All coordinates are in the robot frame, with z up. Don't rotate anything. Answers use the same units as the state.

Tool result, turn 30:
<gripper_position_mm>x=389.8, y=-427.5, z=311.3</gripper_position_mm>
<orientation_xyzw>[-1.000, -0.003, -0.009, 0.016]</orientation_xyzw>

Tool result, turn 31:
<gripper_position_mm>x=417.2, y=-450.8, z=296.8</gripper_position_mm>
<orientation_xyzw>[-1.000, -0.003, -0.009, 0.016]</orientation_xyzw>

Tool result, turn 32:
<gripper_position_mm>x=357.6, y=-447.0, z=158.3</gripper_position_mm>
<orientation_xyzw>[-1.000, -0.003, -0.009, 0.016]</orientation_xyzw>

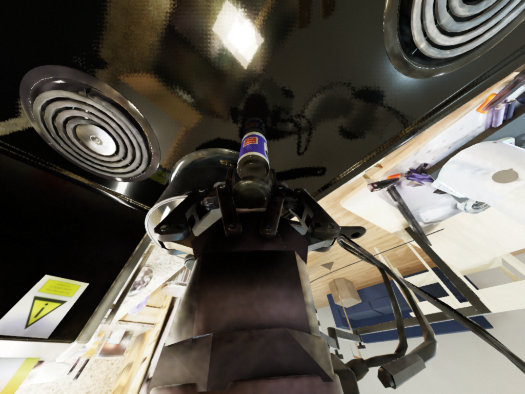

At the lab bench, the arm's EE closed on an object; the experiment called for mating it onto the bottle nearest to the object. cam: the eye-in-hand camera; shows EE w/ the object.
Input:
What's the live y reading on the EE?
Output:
-447.0

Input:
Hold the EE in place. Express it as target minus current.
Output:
x=0.0, y=0.0, z=0.0

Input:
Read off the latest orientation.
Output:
[-1.000, -0.003, -0.009, 0.016]
